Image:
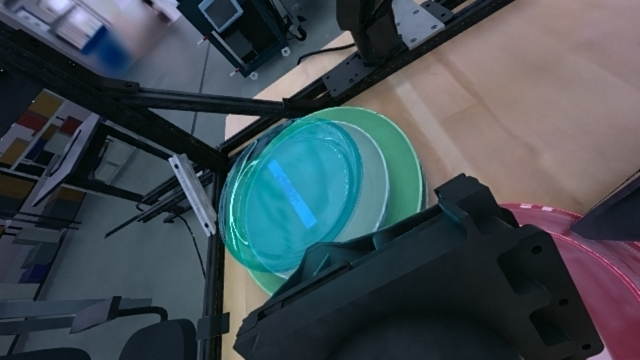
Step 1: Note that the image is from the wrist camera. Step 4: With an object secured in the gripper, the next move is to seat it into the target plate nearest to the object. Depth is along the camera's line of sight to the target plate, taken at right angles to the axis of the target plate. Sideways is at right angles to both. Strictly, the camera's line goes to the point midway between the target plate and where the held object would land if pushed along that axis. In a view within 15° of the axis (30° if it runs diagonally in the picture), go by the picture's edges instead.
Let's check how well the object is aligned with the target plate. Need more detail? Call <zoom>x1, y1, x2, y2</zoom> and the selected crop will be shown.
<zoom>170, 30, 500, 360</zoom>
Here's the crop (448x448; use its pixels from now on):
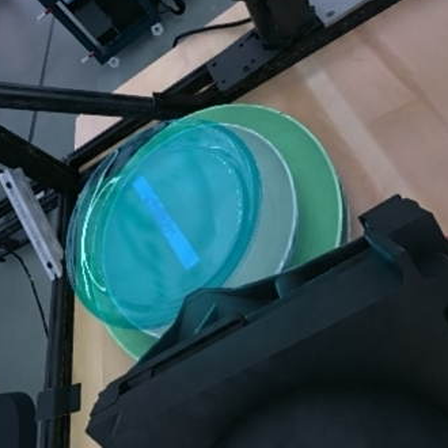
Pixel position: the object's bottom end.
(162, 216)
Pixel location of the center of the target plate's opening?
(183, 218)
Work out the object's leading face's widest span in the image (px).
176
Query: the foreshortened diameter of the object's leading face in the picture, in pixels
136
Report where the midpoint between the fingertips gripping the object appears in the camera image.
(197, 296)
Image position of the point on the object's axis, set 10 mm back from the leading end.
(155, 211)
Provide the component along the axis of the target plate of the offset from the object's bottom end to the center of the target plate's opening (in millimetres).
42
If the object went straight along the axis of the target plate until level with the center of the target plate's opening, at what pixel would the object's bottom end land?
(191, 233)
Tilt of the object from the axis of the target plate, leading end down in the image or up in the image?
Down
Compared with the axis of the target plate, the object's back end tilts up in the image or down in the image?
Up
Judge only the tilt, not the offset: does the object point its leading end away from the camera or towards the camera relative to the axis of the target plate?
Away
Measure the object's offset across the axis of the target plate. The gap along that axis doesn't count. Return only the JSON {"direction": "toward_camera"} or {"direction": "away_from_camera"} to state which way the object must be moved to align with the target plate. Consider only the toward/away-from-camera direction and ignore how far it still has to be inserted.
{"direction": "away_from_camera"}
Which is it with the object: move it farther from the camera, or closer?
Move it farther from the camera, 17 mm.
